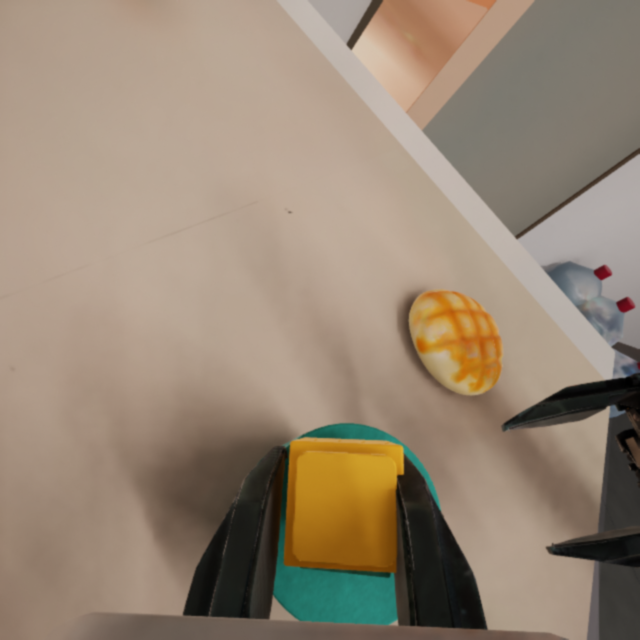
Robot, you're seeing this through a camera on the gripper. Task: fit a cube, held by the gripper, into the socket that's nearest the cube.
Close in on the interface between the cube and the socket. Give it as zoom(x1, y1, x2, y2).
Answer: zoom(220, 310, 550, 640)
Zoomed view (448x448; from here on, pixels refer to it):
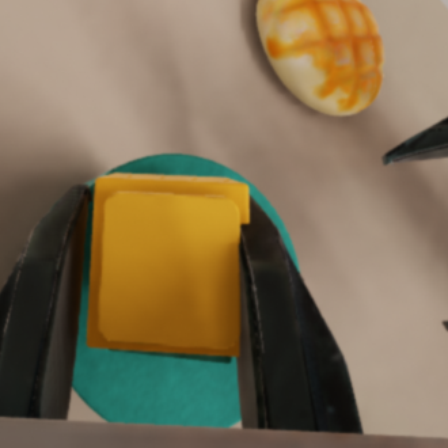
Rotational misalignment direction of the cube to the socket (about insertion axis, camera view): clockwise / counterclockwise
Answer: counterclockwise
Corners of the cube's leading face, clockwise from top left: [112, 172], [229, 177], [229, 306], [106, 299]
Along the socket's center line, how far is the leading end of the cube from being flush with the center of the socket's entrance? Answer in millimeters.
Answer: Can't tell exactly when looking along the axis: roughly 0 to 15 mm. A side view would help.
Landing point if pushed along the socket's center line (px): [164, 234]
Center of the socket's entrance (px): [175, 288]
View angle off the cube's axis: 7°
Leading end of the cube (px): [169, 237]
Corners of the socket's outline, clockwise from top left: [122, 216], [239, 230], [231, 363], [107, 350]
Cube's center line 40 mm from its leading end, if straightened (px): [198, 257]
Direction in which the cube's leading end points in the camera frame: [0.06, 0.25, 0.97]
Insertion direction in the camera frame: [-0.09, 0.29, 0.95]
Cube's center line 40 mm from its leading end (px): [169, 265]
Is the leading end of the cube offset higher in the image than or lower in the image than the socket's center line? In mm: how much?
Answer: Higher, 13.8 mm
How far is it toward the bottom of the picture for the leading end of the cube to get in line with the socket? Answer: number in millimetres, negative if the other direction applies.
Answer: 13.8
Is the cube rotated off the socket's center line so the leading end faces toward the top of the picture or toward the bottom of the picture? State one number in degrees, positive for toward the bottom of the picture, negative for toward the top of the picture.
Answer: -2
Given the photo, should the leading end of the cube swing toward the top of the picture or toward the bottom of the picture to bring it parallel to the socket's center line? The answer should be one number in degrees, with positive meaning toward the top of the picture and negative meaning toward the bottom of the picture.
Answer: -2
